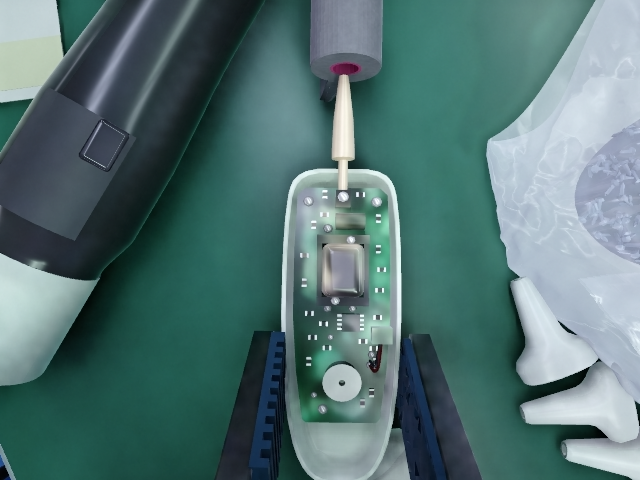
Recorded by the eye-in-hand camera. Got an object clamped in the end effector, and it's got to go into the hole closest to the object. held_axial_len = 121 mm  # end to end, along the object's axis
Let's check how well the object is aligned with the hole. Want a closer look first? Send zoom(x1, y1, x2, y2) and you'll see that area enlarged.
zoom(260, 20, 400, 160)
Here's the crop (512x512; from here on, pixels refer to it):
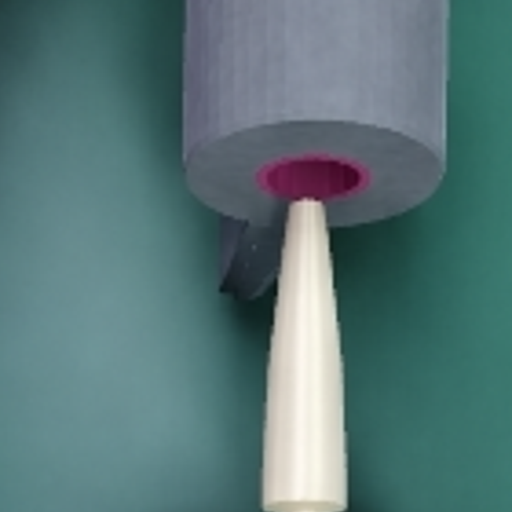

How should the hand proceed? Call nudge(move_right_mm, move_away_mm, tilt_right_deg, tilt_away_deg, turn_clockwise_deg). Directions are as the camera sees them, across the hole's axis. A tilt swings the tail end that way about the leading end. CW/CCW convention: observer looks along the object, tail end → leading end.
nudge(0.5, -2.3, 0, 1, 0)

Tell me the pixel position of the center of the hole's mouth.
(313, 178)

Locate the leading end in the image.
(306, 206)

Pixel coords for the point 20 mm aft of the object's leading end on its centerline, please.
(304, 452)

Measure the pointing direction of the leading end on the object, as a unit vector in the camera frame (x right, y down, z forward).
[0.01, -1.00, 0.02]

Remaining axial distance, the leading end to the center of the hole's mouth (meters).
0.001 m

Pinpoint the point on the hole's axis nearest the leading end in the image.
(313, 194)

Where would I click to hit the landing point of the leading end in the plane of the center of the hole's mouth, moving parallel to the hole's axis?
(306, 190)
